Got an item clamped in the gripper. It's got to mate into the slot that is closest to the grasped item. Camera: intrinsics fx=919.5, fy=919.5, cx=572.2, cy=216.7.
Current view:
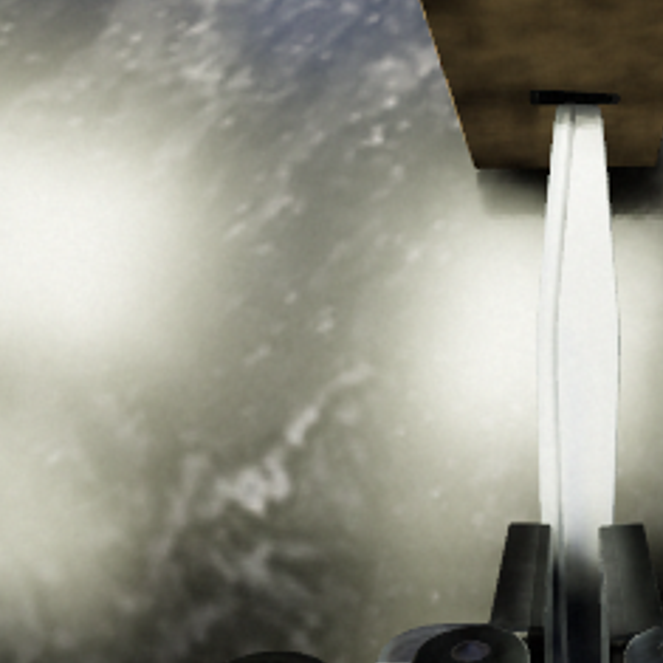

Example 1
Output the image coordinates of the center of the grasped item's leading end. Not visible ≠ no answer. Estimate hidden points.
(578, 104)
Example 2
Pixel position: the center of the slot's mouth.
(574, 97)
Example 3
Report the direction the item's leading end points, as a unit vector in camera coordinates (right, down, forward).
[0.01, -0.99, 0.13]
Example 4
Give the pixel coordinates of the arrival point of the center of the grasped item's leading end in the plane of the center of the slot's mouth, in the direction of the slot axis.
(578, 99)
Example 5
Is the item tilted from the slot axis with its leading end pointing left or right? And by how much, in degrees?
Right, 1 deg
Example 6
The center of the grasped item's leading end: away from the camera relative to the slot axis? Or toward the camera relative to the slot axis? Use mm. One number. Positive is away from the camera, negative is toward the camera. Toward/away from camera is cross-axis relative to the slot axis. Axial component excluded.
0.8
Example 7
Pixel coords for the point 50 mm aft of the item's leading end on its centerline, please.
(576, 427)
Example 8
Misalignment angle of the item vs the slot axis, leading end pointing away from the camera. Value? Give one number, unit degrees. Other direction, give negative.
-9
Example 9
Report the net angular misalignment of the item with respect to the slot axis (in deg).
9 deg
